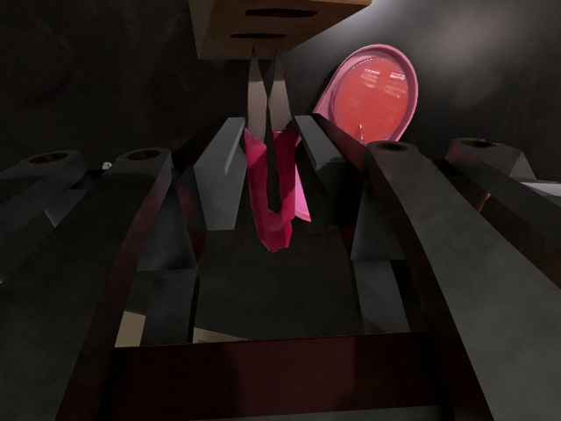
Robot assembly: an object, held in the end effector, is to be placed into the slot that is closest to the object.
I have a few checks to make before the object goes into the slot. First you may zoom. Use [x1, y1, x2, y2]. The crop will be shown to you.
[160, 0, 350, 190]
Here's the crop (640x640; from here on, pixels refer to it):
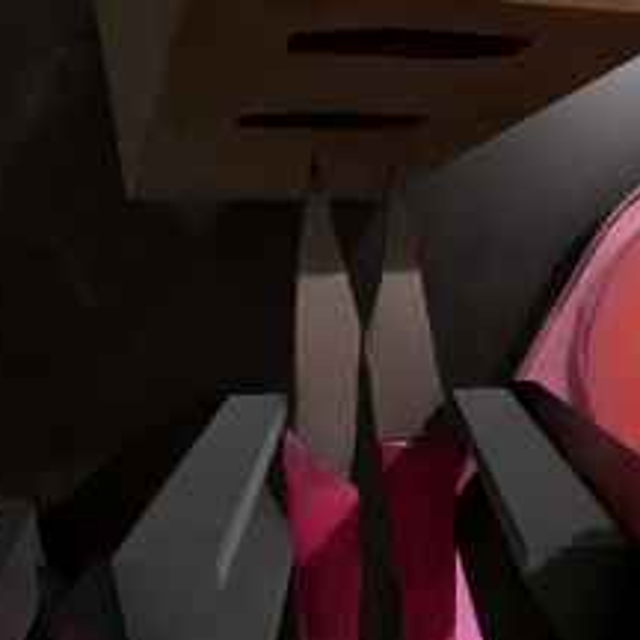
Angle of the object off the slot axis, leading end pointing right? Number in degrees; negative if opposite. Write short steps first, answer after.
Leading end at (351,155)
50 mm back along its center line: (377,564)
If it were straight, that would be at (380,563)
The difference has a component of 2.6 px left
At about 6.9 px/mm, that's 2.6 / 6.9 = 0.4 mm
Its rear end leans asin(0.4 / 50) = 0° that way
Answer: 0
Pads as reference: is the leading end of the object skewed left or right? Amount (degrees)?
left, 1°
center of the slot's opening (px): (334,120)
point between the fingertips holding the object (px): (371,464)
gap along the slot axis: 3.0 mm
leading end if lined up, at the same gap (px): (336,151)
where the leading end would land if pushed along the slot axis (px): (349,125)
